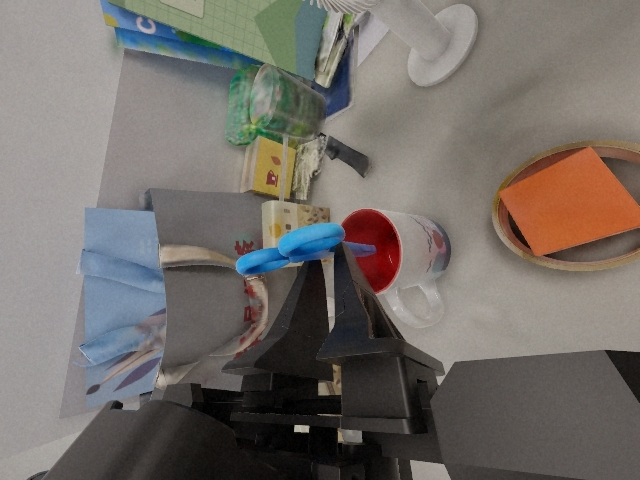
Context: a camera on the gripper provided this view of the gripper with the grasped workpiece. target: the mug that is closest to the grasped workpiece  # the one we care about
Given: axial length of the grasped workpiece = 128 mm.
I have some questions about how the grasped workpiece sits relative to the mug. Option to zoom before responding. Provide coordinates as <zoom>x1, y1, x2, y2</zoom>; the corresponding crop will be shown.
<zoom>300, 160, 470, 330</zoom>
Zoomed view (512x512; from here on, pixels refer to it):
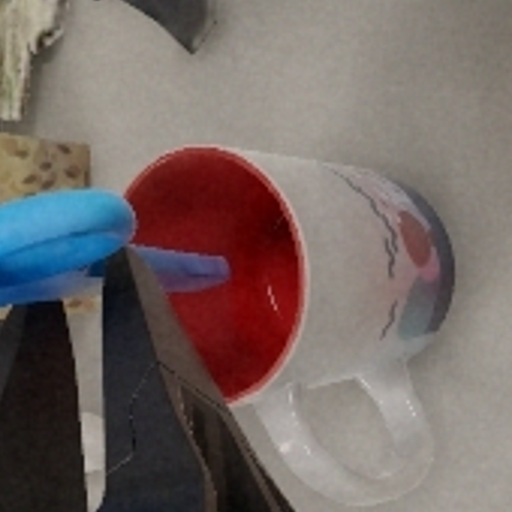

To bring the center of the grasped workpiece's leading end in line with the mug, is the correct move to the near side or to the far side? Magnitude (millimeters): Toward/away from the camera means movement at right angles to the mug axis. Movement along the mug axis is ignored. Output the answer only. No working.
Far side, 10.9 mm

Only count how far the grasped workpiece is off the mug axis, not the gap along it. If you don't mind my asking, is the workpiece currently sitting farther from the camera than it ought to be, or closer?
closer

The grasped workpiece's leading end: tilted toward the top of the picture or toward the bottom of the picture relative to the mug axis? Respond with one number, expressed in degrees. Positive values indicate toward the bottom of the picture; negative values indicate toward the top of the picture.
1.2

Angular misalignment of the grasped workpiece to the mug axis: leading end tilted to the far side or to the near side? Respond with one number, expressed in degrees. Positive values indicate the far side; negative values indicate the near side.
16.8

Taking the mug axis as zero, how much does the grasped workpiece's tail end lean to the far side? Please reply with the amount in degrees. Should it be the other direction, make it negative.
-16.8

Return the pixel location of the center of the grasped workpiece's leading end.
(215, 274)

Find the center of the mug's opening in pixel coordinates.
(189, 276)

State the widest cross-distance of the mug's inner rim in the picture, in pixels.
248 px

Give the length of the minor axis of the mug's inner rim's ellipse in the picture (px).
190 px

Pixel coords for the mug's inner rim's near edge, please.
(299, 272)

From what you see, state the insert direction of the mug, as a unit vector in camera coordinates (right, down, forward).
[0.79, 0.00, 0.62]

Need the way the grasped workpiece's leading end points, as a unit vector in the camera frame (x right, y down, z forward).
[0.57, 0.05, 0.82]

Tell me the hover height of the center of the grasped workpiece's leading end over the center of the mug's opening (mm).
0.7 mm

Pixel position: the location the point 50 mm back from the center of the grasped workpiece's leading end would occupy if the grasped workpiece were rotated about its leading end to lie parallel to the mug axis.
(88, 279)

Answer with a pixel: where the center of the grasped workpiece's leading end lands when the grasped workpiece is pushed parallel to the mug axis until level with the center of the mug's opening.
(217, 274)
